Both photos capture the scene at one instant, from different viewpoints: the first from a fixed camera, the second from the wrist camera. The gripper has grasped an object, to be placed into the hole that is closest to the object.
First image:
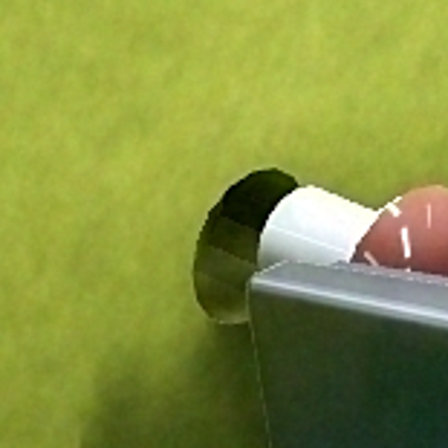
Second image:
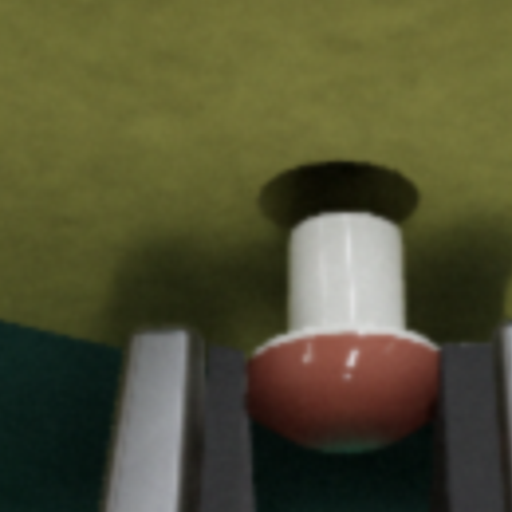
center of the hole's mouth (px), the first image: (251, 247)
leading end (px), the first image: (297, 240)
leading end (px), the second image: (345, 238)
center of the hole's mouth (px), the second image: (338, 200)
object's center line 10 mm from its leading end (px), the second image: (347, 393)
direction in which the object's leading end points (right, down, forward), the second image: [-0.06, -0.83, 0.56]
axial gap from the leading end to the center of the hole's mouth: 0.34 cm
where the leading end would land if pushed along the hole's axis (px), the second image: (345, 188)
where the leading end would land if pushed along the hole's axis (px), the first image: (256, 222)
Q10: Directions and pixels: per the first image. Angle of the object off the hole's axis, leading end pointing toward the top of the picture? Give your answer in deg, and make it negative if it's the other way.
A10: 0
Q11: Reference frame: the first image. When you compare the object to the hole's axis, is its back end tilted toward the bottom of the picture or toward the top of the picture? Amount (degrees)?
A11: 0°
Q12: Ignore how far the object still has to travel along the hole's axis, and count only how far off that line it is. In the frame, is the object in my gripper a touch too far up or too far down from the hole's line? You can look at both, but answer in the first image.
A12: up
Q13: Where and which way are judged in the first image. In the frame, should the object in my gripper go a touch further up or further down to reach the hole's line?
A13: down
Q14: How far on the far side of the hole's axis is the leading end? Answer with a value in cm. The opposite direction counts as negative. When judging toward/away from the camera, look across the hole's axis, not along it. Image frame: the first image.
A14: -0.05
